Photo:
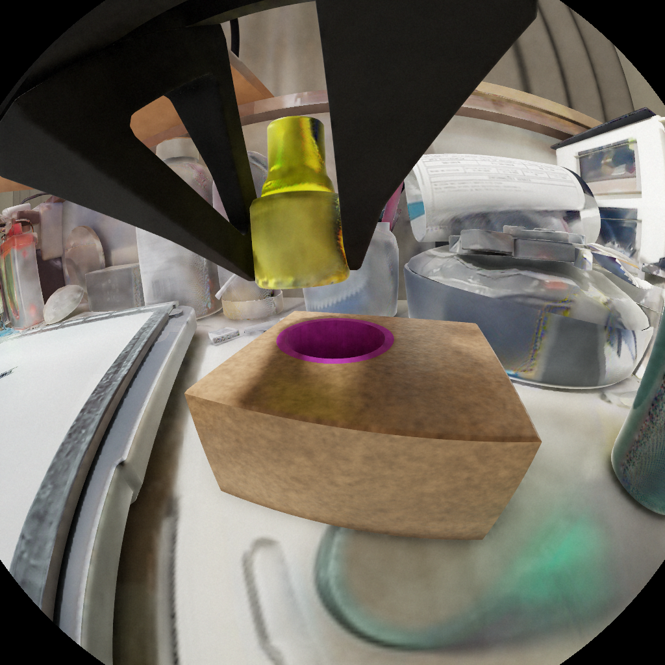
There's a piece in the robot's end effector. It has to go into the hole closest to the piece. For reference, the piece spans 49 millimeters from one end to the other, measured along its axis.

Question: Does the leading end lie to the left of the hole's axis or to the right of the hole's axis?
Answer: Left
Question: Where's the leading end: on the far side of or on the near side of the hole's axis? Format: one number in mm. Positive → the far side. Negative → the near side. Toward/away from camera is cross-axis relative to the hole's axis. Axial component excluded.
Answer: +7.2
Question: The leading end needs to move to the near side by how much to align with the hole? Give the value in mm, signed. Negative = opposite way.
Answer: +7.2
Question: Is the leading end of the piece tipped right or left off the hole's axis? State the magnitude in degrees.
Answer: 1 deg right
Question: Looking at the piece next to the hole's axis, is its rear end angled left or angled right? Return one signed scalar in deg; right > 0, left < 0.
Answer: -1
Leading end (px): [302, 280]
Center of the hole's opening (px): [334, 336]
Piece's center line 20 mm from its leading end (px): [298, 213]
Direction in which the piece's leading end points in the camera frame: [0.04, 0.94, 0.34]
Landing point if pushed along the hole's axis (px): [305, 329]
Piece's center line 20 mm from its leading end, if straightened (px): [300, 213]
